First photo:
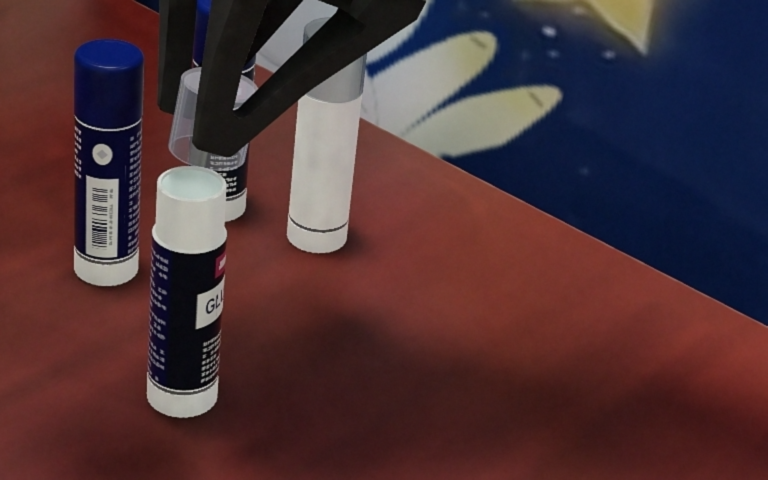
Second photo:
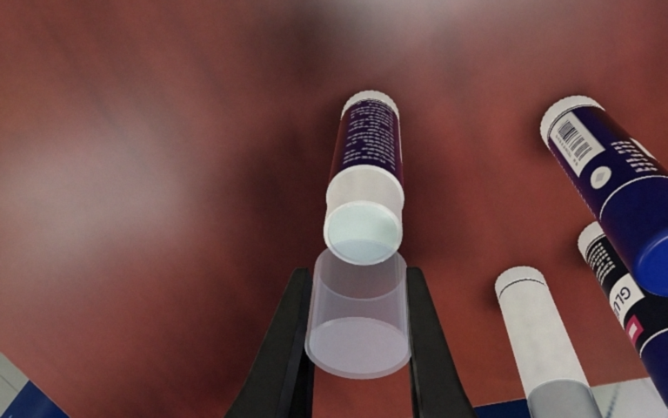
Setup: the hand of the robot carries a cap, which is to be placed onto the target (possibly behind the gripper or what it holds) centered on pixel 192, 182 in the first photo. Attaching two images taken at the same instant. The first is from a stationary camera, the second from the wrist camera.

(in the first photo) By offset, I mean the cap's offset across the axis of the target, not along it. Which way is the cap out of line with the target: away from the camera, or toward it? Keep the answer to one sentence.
It is out of line away from the camera.
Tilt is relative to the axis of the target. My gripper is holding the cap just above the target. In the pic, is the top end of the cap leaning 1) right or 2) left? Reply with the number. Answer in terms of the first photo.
1
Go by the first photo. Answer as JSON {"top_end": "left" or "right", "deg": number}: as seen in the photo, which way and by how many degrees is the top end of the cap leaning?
{"top_end": "right", "deg": 8}
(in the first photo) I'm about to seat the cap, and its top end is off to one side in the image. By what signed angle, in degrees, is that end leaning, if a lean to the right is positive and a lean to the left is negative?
8°
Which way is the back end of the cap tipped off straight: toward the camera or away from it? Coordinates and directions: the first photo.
The back end is tipped away from the camera.
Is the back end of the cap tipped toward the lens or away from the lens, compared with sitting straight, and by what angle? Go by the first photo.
Away from the lens, 4°
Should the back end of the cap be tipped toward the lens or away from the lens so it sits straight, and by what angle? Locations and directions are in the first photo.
Toward the lens, 4°
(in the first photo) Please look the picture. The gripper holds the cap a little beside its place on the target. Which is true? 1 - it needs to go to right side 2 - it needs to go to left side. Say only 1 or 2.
2
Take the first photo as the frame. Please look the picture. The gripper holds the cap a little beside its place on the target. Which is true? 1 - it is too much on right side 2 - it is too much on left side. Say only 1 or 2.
1
